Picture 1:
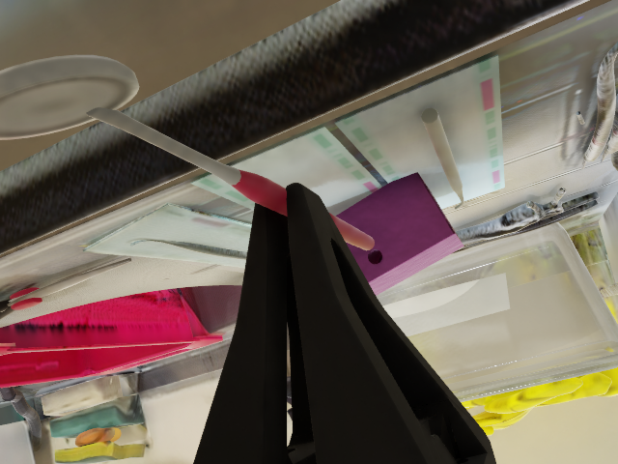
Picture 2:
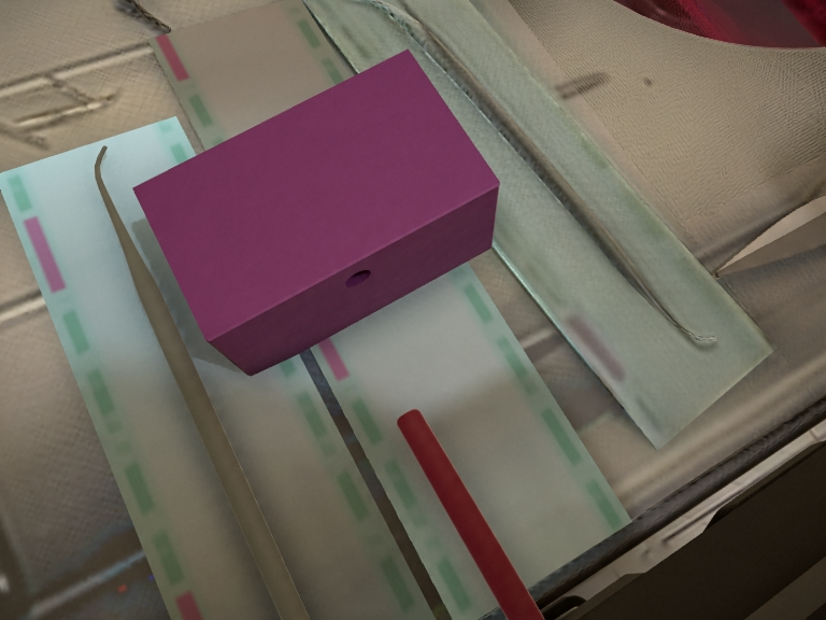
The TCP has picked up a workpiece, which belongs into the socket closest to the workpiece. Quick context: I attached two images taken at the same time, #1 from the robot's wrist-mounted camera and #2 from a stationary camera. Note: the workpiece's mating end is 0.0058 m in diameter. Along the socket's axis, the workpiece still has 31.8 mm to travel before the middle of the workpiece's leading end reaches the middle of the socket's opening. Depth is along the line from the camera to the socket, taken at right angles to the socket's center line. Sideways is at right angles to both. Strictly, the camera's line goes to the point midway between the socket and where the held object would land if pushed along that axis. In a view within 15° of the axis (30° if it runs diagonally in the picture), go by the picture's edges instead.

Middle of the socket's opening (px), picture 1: (375, 256)
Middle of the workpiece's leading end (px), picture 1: (368, 243)
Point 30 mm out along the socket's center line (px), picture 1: (355, 248)
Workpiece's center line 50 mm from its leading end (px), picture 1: (319, 220)
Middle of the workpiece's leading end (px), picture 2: (406, 414)
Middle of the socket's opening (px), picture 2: (357, 278)
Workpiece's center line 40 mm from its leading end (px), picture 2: (513, 598)
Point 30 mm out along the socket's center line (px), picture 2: (425, 395)
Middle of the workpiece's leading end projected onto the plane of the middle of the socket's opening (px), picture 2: (335, 287)
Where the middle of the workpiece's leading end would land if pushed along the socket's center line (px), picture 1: (387, 253)
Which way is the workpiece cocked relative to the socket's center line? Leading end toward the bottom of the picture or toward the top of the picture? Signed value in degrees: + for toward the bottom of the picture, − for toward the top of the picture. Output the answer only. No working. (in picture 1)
0
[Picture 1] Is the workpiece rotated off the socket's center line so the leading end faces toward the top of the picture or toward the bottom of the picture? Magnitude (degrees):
0°
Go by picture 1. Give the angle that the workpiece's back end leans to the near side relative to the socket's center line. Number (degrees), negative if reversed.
-1
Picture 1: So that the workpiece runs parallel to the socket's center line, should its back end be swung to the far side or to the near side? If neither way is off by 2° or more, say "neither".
neither
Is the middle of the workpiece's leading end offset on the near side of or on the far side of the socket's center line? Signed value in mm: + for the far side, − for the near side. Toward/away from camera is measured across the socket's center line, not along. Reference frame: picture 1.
-4.3
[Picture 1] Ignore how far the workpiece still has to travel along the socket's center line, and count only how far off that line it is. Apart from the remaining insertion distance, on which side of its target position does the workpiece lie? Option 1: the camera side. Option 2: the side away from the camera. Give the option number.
1
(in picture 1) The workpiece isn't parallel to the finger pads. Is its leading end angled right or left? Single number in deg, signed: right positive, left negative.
0
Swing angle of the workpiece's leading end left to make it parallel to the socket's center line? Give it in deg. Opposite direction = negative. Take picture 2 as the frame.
-1
